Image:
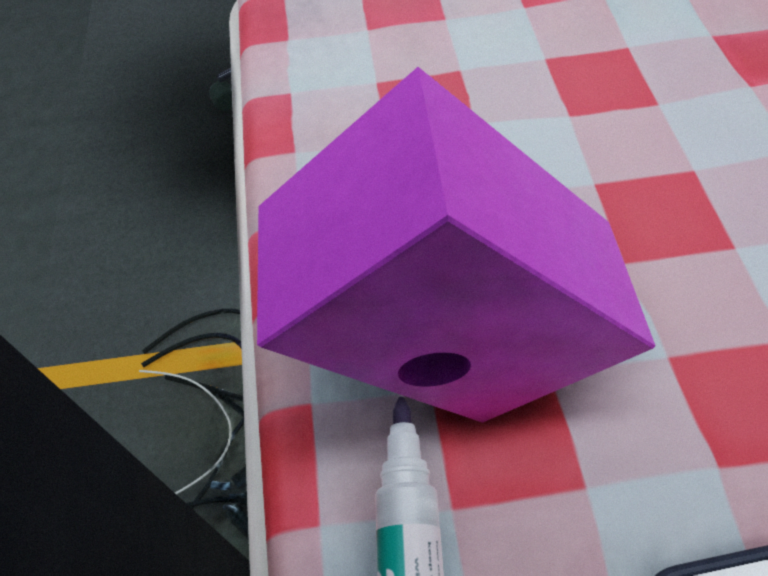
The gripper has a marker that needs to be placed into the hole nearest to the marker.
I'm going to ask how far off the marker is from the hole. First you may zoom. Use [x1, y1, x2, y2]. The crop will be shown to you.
[210, 236, 550, 576]
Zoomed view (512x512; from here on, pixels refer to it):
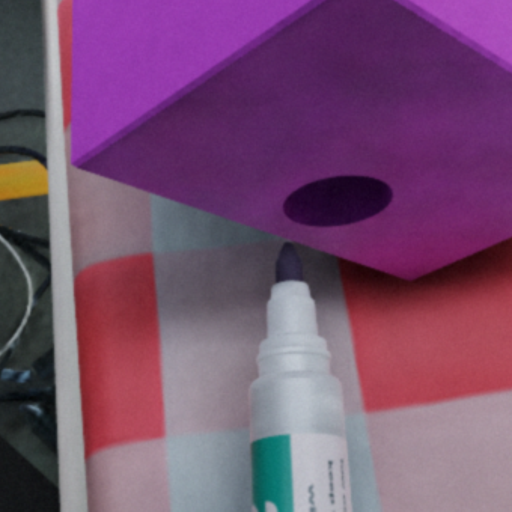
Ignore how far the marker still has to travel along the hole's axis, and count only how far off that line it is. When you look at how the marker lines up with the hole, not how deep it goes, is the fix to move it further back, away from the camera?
No
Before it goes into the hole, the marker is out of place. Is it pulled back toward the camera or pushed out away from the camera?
Pushed out
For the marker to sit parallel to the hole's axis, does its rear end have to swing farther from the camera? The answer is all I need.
no
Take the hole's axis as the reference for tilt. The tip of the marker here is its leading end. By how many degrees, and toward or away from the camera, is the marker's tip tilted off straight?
2 degrees, toward the camera.
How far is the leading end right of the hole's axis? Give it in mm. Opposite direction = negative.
-10
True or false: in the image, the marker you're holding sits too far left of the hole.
True
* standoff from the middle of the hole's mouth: 3 mm
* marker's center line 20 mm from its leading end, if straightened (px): (300, 346)
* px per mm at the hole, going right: 5.5
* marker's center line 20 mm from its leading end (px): (293, 348)
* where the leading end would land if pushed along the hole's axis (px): (285, 227)
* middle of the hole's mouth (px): (337, 202)
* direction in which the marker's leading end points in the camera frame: [-0.03, -0.85, 0.52]
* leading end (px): (287, 242)
